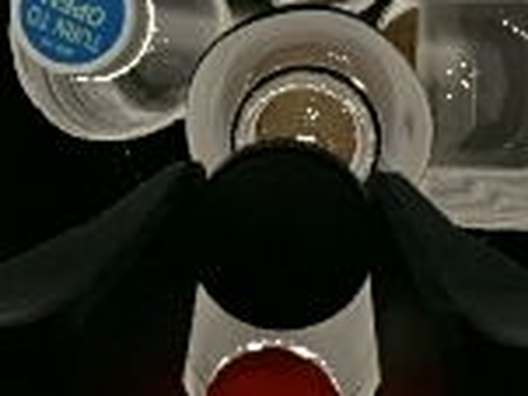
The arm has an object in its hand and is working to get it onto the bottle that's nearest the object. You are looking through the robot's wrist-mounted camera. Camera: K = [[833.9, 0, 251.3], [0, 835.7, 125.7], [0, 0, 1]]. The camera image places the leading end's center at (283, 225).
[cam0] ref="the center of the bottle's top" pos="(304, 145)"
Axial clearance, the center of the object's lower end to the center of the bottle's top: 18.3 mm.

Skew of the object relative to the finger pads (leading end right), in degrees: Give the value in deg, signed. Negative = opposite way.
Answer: 0

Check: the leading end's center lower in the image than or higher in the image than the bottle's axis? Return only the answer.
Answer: lower

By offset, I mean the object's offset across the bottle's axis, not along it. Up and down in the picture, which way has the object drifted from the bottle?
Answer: Down

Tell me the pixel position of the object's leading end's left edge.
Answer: (194, 224)

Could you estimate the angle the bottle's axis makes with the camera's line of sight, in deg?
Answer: 5

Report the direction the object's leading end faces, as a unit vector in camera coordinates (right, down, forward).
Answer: [0.07, -0.09, 0.99]

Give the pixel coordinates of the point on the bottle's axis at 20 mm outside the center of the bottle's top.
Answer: (303, 155)

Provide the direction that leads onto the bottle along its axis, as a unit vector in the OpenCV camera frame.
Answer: [0.07, -0.06, 1.00]

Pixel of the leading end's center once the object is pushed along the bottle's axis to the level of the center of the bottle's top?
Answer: (286, 208)
